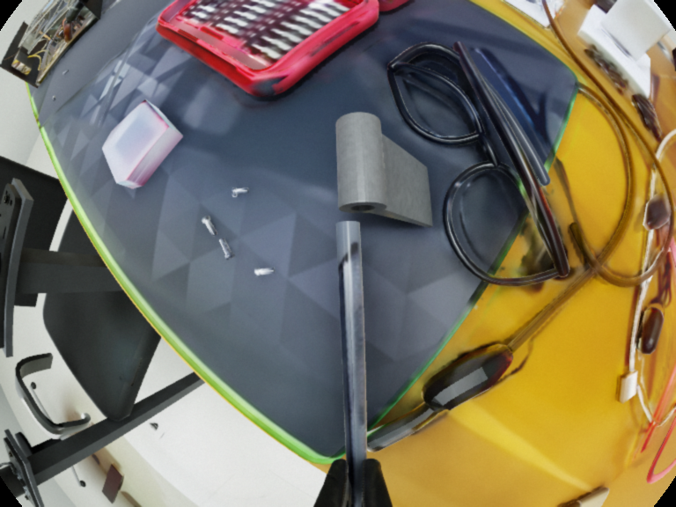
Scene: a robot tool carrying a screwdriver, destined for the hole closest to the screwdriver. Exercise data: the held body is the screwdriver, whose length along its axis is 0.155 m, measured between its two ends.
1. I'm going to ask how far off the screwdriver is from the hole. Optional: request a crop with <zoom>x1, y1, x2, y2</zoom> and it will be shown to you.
<zoom>300, 180, 430, 310</zoom>
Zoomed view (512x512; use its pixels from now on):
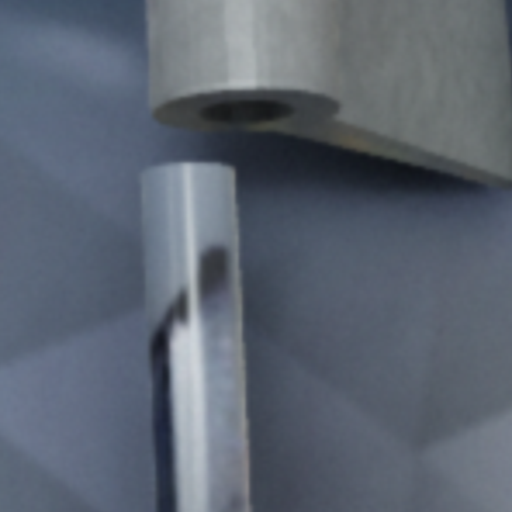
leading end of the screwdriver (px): (187,171)
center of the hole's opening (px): (246,112)
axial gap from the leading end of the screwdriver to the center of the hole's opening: 5 mm
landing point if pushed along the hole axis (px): (184,102)
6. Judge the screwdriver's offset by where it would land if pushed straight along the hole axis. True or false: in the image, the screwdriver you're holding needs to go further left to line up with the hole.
False
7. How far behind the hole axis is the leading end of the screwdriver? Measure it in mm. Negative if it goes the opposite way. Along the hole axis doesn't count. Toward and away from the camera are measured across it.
-4
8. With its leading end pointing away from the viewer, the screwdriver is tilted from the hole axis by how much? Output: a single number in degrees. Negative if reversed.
0
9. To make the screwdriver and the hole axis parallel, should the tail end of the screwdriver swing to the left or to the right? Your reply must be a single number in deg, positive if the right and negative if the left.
-1
